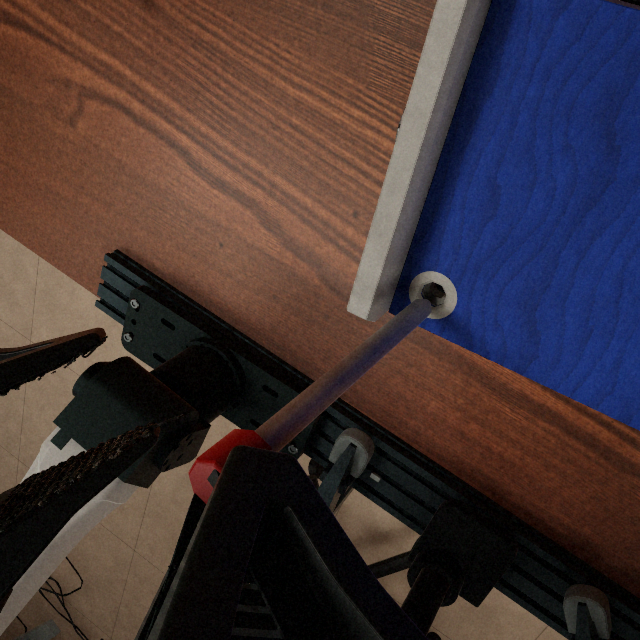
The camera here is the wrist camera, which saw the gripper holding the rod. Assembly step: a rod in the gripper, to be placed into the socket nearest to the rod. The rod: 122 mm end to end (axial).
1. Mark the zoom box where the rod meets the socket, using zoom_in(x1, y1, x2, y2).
zoom_in(370, 260, 470, 360)
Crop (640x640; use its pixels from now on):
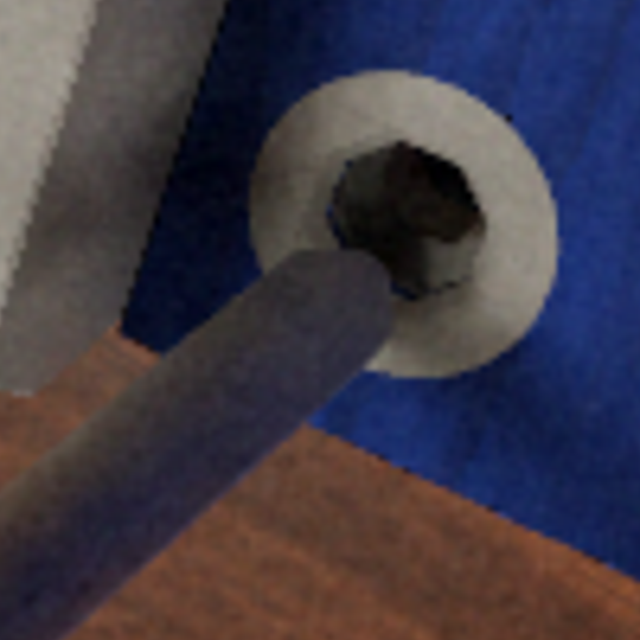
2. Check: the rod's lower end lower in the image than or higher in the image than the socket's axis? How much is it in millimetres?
Lower, 2 mm
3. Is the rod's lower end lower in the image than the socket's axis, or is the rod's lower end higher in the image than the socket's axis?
Lower
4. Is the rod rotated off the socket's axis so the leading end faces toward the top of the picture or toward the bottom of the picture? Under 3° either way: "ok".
ok
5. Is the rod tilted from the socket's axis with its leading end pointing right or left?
Right
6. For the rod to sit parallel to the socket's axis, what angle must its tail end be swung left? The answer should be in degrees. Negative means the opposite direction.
-2
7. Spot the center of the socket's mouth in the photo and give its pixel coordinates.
(400, 226)
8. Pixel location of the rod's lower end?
(363, 280)
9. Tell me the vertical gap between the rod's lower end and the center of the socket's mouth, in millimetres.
3 mm
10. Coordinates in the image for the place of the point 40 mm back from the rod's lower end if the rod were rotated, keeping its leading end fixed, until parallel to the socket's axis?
(76, 562)
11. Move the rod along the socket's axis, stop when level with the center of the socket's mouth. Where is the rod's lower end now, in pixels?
(381, 263)
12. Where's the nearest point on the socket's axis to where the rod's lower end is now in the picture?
(383, 243)
